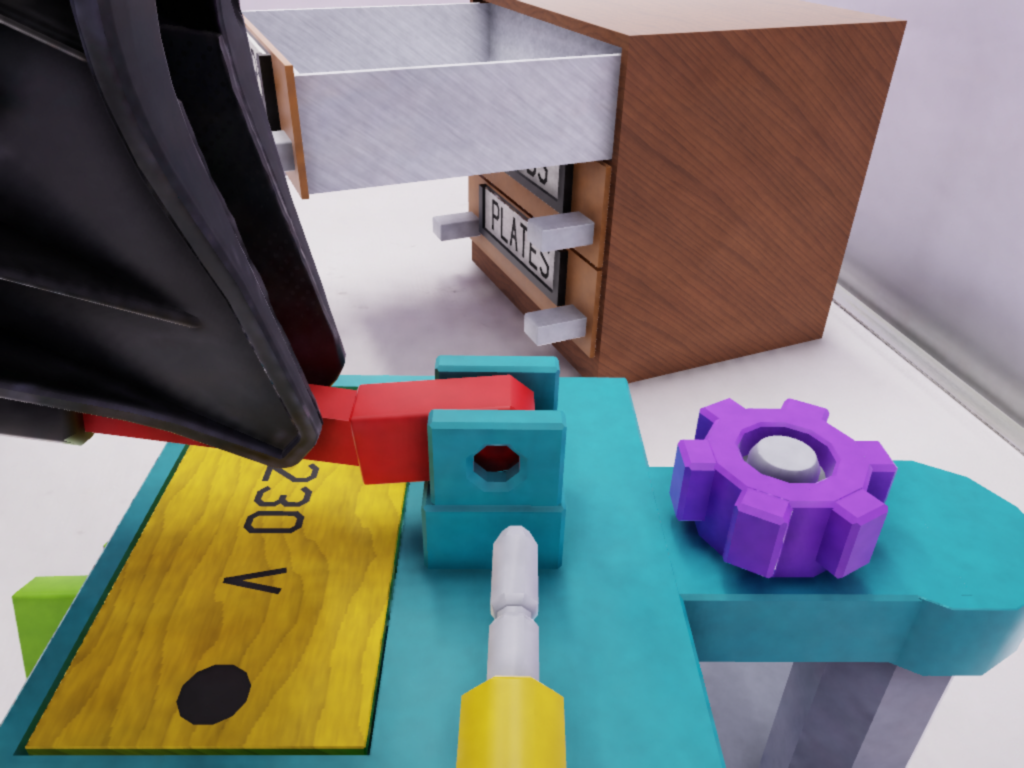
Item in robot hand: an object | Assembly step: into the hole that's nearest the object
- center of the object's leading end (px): (515, 534)
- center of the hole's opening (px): (496, 468)
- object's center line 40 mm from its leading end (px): (511, 742)
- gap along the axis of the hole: 19.9 mm
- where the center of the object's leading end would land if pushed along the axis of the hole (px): (515, 465)
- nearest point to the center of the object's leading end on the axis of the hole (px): (495, 536)
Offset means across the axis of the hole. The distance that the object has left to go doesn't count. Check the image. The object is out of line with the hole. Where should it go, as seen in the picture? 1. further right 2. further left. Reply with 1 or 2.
2
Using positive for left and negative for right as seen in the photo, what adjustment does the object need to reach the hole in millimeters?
+3.8 mm
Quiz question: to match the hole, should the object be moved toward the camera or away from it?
Away from it
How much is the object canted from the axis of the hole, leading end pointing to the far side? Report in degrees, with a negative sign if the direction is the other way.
-3
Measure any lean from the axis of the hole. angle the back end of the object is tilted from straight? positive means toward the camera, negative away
-3°
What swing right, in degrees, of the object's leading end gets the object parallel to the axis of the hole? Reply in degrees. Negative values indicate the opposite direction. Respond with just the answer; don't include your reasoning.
-1
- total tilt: 4°
